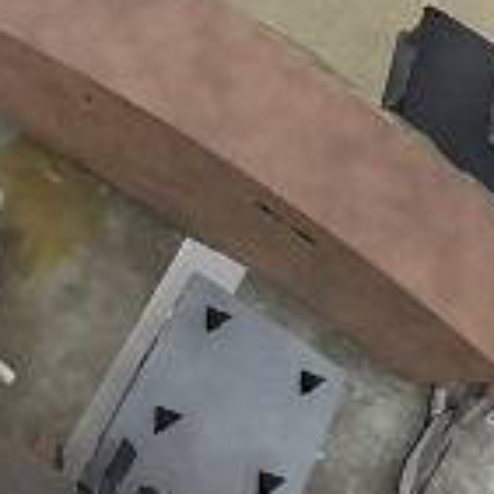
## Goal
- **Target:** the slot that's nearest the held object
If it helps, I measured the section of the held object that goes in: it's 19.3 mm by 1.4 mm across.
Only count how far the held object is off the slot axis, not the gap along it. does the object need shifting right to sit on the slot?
yes
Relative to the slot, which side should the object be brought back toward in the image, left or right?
Right
